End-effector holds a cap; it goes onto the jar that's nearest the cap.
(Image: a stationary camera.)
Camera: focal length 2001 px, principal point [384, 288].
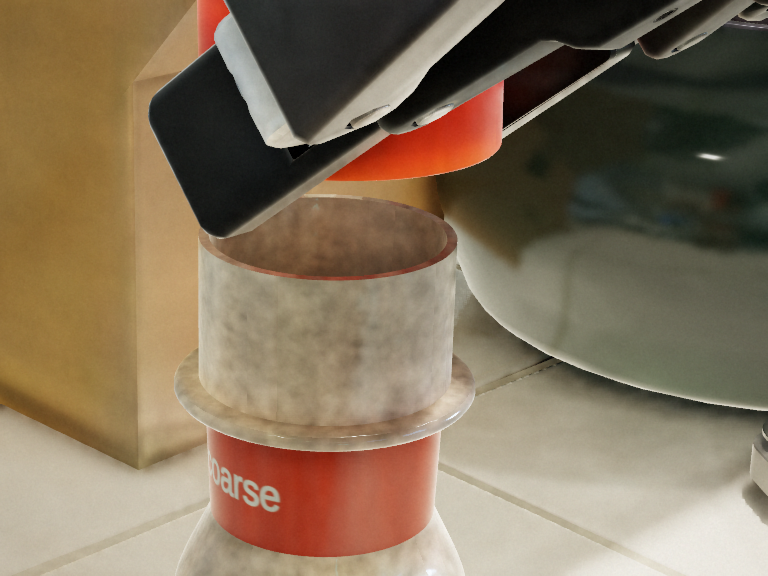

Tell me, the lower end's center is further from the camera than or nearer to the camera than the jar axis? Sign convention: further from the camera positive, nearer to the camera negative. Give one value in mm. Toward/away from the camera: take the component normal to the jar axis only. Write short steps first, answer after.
Lower end at [351, 140], jar at [328, 234]
Gap along the axis ≈ 15.0 mm
Pushed straight on, it lands at [348, 240]
Its miss has a component of 5.6 px nearer to the camera
Scale that way ≈ 2.31 px/mm
Offset = 5.6 / 2.31 = 2.4 mm
=> -2.4
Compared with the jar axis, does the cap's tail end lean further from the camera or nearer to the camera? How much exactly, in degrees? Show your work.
If it were straight, the cap would be seen about 73° from end-on
It's seen about 75° from end-on
Its tail end leans 75 - 73 = 2° further from the camera, so its lower end points nearer to the camera
=> 2 degrees further
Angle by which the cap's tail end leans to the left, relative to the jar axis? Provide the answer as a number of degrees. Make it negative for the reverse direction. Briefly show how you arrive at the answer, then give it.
Lower end at [351, 140]
10 mm back along its center line: [351, 71]
If it were straight, that would be at [352, 71]
The difference has a component of 1.5 px to the left
At about 7.17 px/mm, that's 1.5 / 7.17 = 0.2 mm
Its tail end leans asin(0.2 / 10) = 1° that way, so its lower end points to the right
=> 1
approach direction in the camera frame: [-0.03, 0.93, 0.36]
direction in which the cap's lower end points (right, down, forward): [-0.01, 0.94, 0.33]
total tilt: 2 degrees
